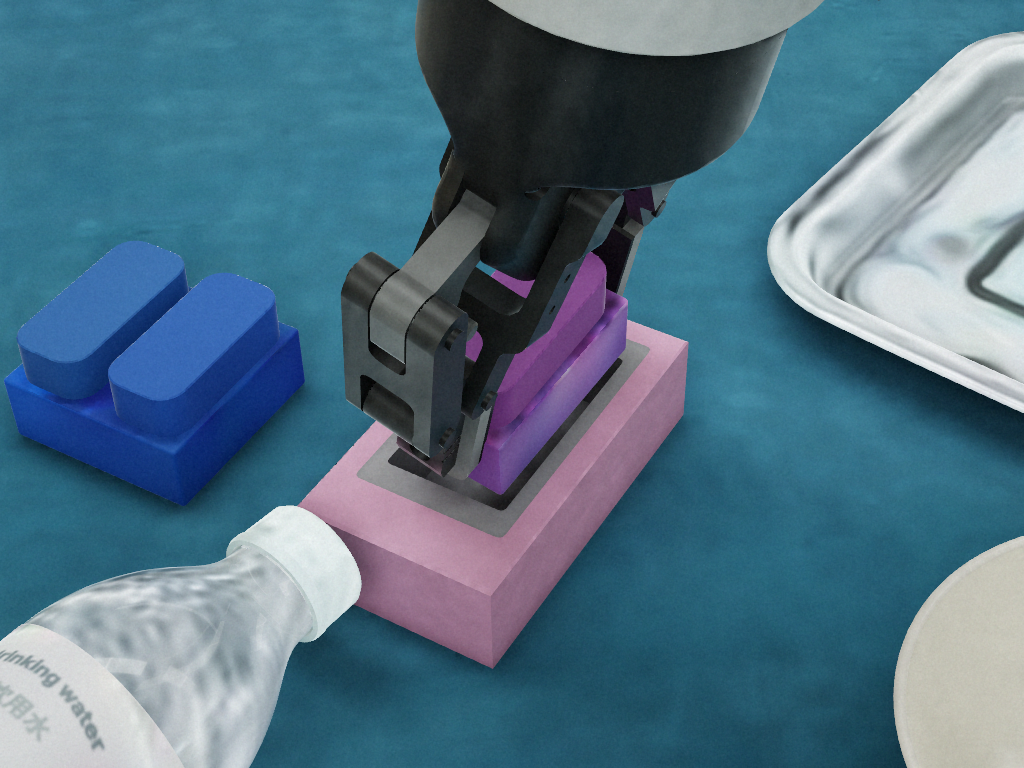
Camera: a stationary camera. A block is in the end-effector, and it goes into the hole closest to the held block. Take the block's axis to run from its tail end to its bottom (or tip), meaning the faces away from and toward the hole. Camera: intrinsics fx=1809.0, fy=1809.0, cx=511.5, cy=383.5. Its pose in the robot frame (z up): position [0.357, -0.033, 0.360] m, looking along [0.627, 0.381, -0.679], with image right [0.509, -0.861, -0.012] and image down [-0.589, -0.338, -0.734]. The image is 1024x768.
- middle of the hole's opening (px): (509, 410)
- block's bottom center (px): (520, 396)
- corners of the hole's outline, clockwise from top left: (514, 318), (625, 360), (503, 512), (385, 462)
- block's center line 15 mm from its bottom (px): (519, 361)
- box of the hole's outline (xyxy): [385, 318, 625, 512]
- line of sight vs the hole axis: 46°
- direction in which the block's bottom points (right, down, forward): [0.01, 0.63, 0.78]
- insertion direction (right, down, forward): [0.01, 0.73, 0.68]
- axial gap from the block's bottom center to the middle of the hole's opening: 4.8 mm
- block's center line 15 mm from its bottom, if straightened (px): (519, 355)
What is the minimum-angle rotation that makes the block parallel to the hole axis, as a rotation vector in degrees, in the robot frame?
[-4, 7, 0]
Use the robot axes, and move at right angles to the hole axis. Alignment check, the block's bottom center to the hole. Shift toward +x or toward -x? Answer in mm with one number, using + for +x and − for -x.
-1.9
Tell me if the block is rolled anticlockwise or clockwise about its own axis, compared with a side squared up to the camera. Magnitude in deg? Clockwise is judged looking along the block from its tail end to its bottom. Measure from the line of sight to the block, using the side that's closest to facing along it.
clockwise, 35°
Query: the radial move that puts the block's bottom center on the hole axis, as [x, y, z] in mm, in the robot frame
[-1.9, 2.4, 0.0]
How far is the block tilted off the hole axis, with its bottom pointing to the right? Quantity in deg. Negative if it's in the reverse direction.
0
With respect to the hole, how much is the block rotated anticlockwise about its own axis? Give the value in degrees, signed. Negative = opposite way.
-4
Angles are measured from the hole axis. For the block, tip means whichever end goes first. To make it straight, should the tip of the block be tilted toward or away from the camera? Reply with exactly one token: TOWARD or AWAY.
TOWARD
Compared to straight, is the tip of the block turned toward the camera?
No
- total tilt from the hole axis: 8°
